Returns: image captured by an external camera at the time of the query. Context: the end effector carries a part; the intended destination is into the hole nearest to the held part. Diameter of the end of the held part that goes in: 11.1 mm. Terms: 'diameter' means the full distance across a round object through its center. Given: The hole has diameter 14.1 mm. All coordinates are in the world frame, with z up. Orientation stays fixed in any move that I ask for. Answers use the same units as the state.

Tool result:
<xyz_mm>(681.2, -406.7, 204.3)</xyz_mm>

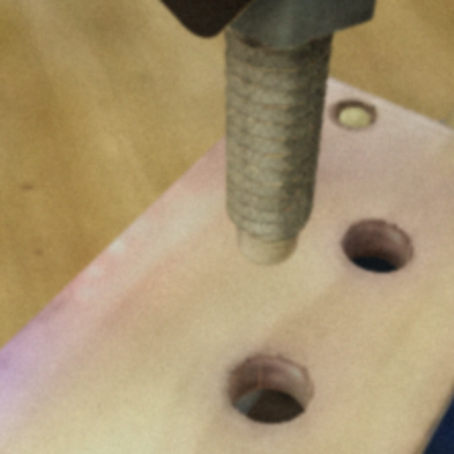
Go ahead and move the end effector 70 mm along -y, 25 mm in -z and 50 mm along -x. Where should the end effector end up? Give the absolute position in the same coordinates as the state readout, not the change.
(631.2, -476.7, 179.3)
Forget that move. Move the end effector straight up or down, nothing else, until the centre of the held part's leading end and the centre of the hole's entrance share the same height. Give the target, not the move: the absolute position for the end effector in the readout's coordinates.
(681.2, -406.7, 170.2)
